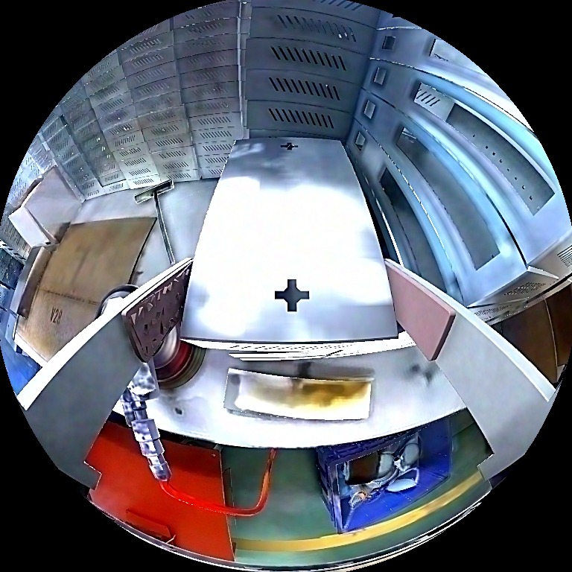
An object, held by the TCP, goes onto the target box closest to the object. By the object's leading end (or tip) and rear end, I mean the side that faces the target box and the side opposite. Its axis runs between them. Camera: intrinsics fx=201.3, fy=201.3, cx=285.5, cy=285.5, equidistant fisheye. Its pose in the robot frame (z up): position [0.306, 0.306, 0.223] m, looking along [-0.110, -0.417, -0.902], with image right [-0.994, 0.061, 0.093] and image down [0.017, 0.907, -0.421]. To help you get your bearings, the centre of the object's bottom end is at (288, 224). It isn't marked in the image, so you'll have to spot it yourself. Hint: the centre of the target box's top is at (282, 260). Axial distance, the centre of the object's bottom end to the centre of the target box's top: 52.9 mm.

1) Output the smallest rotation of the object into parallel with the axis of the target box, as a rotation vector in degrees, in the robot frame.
[1, -5, 0]
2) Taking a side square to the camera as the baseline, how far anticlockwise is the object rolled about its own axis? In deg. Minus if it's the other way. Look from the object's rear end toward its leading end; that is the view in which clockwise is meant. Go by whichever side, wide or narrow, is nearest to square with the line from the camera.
+1.0
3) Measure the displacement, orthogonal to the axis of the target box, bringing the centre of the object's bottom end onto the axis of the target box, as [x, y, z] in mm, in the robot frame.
[-0.6, -4.6, 0.0]
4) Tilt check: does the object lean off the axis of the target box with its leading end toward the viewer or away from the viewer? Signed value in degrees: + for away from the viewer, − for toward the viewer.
+1.5
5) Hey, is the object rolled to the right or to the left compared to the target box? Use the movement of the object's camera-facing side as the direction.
left
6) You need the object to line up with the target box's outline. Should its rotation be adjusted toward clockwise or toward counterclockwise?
It should be adjusted toward counterclockwise.
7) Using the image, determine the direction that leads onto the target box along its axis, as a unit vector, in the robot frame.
[0.00, 0.00, -1.00]
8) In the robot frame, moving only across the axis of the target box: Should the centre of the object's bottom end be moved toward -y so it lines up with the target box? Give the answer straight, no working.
yes
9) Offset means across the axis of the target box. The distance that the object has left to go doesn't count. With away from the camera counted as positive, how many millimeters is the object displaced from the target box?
-4.6 mm
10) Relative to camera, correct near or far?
Far
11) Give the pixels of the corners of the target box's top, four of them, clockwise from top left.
(238, 200), (318, 202), (345, 348), (227, 354)
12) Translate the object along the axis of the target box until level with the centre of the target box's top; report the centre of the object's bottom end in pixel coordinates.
(282, 264)
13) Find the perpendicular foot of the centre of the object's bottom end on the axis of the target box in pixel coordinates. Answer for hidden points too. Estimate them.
(288, 219)
